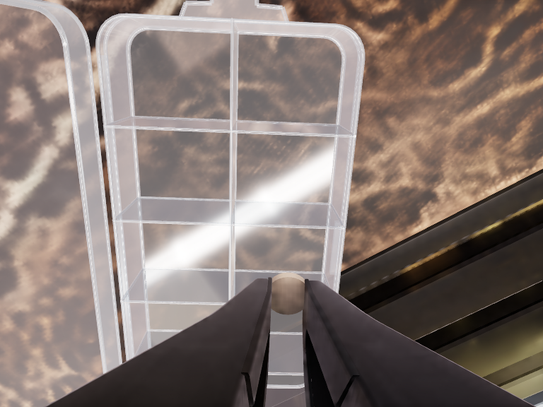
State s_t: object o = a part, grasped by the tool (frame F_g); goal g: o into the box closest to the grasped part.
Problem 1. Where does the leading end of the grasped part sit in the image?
(287, 288)

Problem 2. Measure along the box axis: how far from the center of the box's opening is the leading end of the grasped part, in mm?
2 mm

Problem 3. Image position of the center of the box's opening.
(285, 267)

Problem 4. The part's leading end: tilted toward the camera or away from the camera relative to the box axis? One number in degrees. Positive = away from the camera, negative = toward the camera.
-1

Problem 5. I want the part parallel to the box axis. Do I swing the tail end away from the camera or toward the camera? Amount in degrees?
1 deg toward

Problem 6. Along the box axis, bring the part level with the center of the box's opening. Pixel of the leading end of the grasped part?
(287, 285)

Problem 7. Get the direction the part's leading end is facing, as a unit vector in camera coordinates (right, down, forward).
[0.00, -0.35, 0.94]

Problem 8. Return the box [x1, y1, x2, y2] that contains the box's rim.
[230, 225, 342, 305]

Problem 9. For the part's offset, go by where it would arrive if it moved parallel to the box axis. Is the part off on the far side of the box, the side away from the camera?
Yes

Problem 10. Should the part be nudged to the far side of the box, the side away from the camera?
No
